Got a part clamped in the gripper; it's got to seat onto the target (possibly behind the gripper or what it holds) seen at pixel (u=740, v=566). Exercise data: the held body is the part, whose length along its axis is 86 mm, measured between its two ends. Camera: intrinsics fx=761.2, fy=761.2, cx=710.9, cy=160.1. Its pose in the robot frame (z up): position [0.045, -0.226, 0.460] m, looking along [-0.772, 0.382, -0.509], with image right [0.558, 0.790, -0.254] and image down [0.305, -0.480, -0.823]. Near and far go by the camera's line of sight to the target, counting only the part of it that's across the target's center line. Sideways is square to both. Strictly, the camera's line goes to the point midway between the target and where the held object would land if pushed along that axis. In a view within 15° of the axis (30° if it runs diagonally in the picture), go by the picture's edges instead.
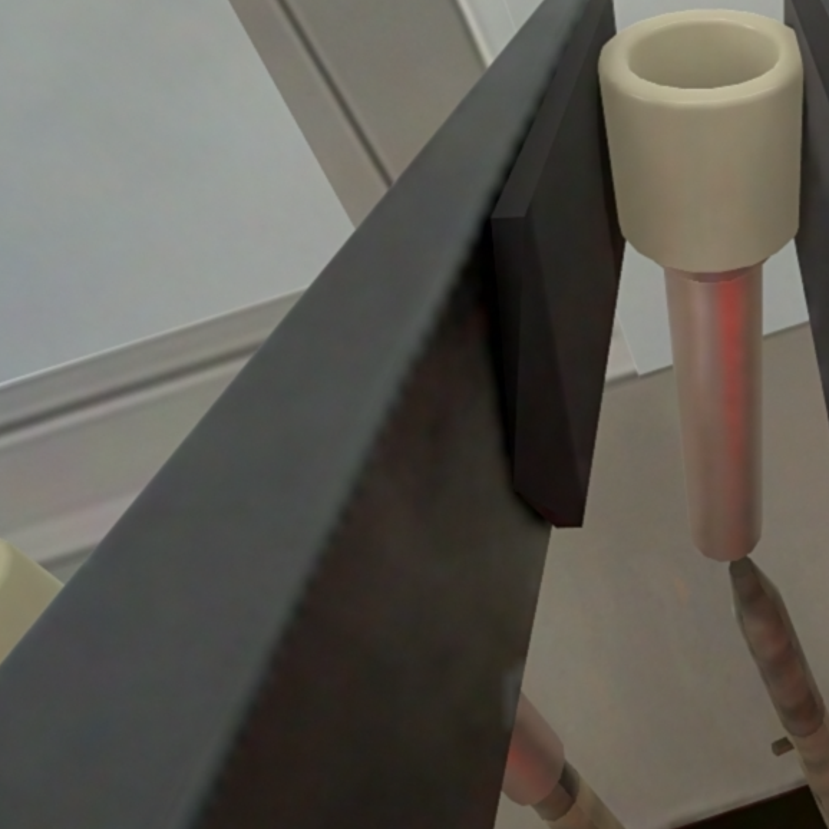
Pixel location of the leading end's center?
(725, 525)
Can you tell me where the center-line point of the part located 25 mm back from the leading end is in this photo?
(721, 430)
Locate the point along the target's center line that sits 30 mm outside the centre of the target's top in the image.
(691, 451)
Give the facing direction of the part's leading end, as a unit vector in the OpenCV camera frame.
[0.04, 0.83, 0.56]
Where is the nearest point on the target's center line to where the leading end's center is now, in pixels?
(732, 546)
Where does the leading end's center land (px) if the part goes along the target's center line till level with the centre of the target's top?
(733, 544)
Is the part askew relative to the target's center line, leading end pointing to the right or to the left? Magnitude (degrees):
11° left
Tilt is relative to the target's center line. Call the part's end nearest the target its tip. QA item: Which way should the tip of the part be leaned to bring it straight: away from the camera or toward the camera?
The tip should be leaned 7° toward the camera.
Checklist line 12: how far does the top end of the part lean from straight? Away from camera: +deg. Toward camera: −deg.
-7°
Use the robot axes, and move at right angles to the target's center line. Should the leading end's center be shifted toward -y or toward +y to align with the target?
-y
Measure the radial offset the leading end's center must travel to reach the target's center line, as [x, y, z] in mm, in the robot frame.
[3.7, -1.4, 0.0]
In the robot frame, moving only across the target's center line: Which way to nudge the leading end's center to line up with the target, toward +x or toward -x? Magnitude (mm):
4 mm +x
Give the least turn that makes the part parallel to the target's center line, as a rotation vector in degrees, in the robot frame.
[9, -9, 0]
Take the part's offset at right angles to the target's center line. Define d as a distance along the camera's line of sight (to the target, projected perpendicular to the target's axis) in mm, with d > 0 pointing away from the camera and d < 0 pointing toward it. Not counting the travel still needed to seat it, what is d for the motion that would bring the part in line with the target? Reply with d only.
-4
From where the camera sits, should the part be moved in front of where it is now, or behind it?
in front
